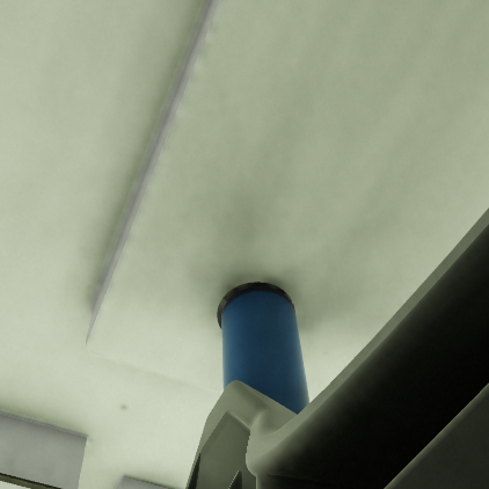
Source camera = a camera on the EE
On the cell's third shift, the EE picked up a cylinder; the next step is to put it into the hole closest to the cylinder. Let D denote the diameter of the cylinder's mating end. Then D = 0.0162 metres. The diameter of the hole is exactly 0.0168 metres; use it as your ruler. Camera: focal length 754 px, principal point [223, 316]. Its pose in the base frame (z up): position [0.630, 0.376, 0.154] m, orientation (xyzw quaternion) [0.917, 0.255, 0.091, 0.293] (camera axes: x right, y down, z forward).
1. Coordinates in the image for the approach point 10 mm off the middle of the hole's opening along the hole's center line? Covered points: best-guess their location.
[258, 343]
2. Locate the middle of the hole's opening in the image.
[255, 315]
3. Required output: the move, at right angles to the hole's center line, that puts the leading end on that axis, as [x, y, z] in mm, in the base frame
[-0.4, -0.3, 0.0]
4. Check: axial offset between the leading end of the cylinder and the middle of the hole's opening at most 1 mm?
yes
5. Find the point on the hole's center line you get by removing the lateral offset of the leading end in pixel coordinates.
[256, 316]
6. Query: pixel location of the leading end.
[258, 316]
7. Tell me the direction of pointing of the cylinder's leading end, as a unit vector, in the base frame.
[0.01, 0.00, -1.00]
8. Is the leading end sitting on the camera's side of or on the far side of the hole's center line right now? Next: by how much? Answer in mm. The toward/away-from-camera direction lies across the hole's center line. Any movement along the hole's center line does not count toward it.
0 mm
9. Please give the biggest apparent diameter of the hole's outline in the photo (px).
77 px
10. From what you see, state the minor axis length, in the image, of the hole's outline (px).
63 px
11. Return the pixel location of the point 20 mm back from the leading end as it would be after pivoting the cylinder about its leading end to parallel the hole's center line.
[264, 375]
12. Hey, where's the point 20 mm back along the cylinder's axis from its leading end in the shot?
[263, 375]
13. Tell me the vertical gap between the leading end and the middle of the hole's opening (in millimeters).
0 mm
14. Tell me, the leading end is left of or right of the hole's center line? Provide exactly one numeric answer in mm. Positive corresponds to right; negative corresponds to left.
+1
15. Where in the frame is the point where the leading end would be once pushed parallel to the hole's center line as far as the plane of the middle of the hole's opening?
[258, 314]
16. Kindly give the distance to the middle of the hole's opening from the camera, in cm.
16.4 cm
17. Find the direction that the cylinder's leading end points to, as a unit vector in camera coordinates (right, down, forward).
[-0.01, -0.58, 0.81]
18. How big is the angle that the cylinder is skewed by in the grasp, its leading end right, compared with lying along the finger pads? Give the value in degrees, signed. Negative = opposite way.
0.0
